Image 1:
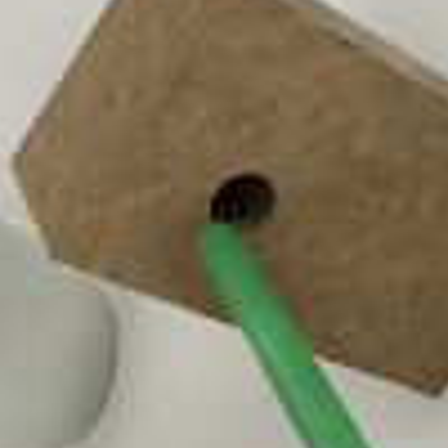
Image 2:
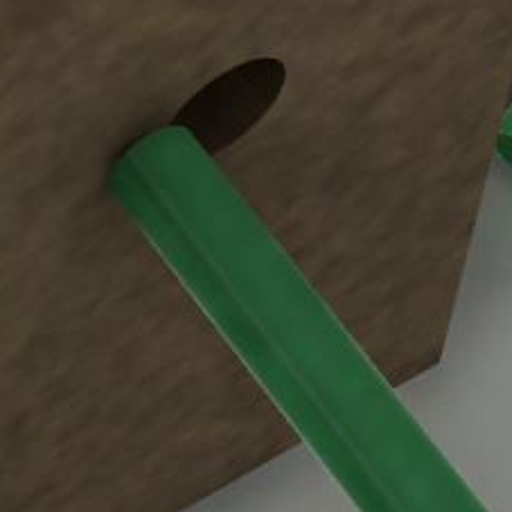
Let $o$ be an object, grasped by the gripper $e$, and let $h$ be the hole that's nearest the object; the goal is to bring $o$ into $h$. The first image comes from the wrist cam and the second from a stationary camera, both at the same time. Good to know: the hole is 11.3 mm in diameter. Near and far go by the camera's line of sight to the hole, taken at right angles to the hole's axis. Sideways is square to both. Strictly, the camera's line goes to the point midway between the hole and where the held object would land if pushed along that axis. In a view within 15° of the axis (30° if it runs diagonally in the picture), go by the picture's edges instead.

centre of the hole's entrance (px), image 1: (243, 203)
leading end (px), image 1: (218, 241)
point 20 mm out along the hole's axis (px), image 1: (293, 272)
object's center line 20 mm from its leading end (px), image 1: (259, 313)
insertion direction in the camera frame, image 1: [-0.41, -0.52, 0.75]
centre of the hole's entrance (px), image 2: (223, 111)
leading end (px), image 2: (150, 161)
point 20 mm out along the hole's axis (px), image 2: (379, 310)
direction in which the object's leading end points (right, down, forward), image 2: [-0.55, -0.74, 0.40]
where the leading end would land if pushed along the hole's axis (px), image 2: (142, 151)
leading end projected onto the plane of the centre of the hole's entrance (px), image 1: (216, 238)

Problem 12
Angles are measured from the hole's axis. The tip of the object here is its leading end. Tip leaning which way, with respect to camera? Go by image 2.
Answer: Away from the camera.

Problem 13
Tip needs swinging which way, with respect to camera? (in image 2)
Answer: Toward the camera.

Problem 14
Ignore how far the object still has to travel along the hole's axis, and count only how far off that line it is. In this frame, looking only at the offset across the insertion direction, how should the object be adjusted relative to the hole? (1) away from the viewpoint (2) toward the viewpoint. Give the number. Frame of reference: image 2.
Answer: 1

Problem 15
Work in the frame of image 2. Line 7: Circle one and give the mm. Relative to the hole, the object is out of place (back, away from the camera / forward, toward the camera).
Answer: Forward, toward the camera, 3 mm
